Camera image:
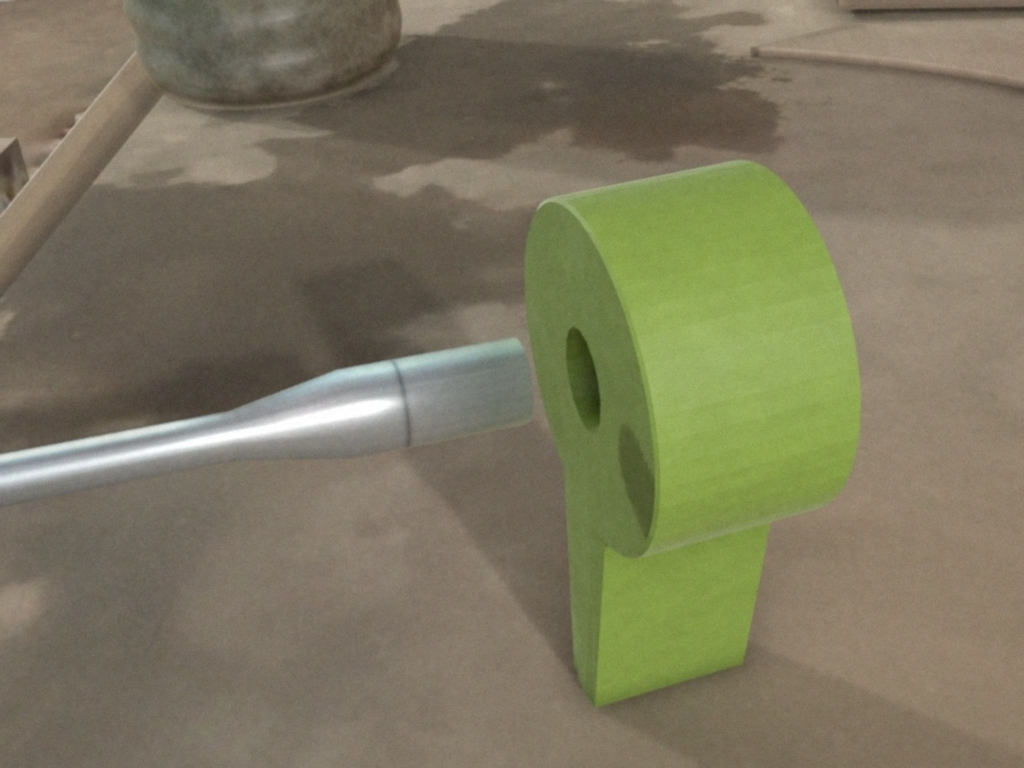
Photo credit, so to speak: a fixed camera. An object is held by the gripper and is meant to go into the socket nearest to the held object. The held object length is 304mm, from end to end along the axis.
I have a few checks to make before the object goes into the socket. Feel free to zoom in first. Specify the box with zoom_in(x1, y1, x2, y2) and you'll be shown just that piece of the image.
zoom_in(220, 180, 660, 620)
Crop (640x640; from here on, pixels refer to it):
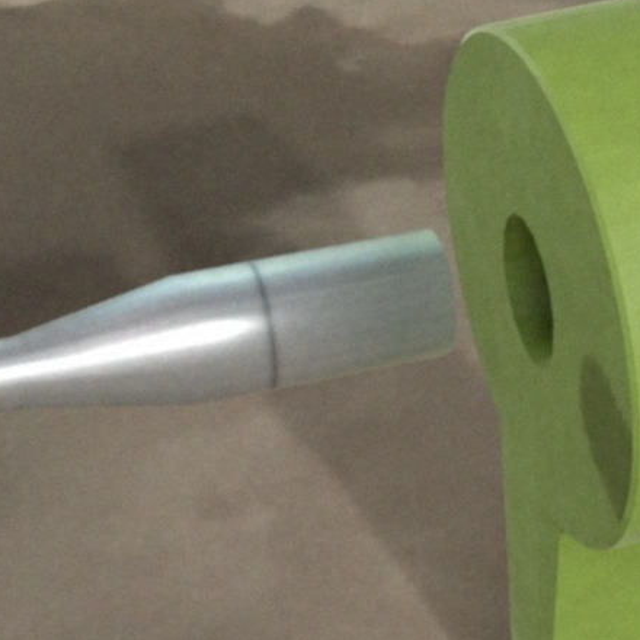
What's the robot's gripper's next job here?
Move the object 2.4 mm down in the image and 6.7 mm away from the camera. Then push it straight in.
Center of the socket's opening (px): [527, 291]
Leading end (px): [439, 291]
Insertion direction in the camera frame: [0.95, -0.22, 0.23]
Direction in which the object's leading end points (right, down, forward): [0.95, -0.21, 0.24]
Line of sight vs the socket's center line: 74°
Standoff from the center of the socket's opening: 12.2 mm
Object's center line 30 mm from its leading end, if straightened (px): [183, 351]
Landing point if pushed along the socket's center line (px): [539, 268]
